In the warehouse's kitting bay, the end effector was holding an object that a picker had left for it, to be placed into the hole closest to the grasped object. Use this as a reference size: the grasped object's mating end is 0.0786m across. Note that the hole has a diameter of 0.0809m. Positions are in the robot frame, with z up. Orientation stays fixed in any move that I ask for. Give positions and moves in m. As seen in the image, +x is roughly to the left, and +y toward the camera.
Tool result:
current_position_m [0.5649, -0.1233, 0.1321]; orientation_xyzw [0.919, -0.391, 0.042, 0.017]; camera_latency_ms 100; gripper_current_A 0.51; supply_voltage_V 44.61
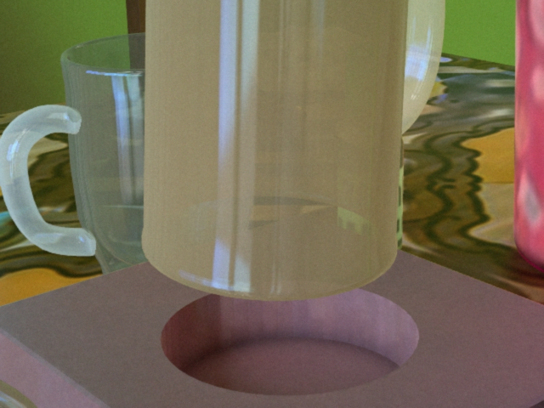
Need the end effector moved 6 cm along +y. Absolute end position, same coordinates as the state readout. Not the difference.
[0.5649, -0.0633, 0.1321]
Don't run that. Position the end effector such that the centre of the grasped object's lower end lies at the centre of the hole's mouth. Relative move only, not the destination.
[-0.0056, 0.0037, -0.0288]
